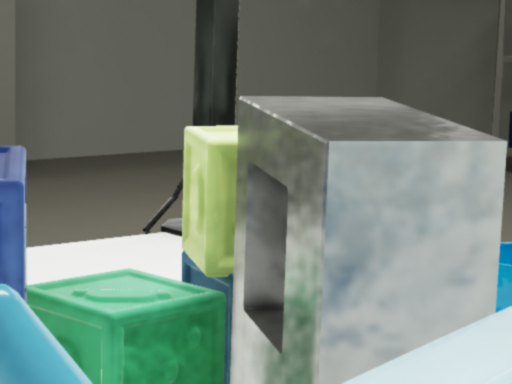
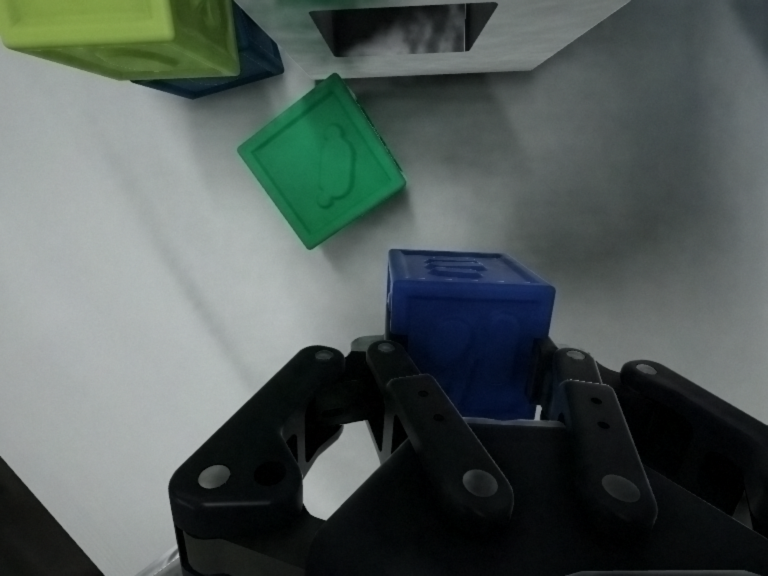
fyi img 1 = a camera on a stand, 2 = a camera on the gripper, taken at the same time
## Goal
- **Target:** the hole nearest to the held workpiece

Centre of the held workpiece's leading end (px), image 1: (25, 247)
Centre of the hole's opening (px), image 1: (264, 252)
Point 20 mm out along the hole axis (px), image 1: (205, 254)
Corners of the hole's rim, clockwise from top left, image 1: (248, 159), (288, 187), (281, 355), (243, 309)
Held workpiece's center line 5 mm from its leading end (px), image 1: (9, 247)
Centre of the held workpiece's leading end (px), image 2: (460, 264)
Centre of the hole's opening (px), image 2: (402, 34)
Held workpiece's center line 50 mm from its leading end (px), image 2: (448, 380)
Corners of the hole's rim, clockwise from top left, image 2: (307, 11), (500, 1), (468, 51), (334, 57)
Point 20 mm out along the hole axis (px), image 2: (403, 97)
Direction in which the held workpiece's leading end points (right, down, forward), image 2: [0.05, -0.96, -0.29]
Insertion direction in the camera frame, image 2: [-0.03, -0.96, -0.28]
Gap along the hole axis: 81 mm
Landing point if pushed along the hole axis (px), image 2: (465, 24)
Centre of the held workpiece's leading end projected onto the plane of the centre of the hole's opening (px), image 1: (280, 242)
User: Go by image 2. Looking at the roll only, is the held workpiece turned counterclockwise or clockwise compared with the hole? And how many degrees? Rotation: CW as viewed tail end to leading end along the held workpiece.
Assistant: Clockwise, 3 degrees
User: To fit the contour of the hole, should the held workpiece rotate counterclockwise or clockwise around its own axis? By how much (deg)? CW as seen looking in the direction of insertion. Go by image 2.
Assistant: Counterclockwise, 3 degrees
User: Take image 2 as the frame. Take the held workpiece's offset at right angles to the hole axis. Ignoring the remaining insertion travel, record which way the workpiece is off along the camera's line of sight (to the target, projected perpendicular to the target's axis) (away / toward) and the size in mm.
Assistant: Toward, 6 mm
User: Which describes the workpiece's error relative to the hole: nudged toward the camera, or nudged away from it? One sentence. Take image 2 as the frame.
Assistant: It's nudged toward the camera.
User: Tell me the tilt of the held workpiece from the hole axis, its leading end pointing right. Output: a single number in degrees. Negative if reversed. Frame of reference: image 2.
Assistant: +5
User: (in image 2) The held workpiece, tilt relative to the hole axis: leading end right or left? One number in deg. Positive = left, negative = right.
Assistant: -5
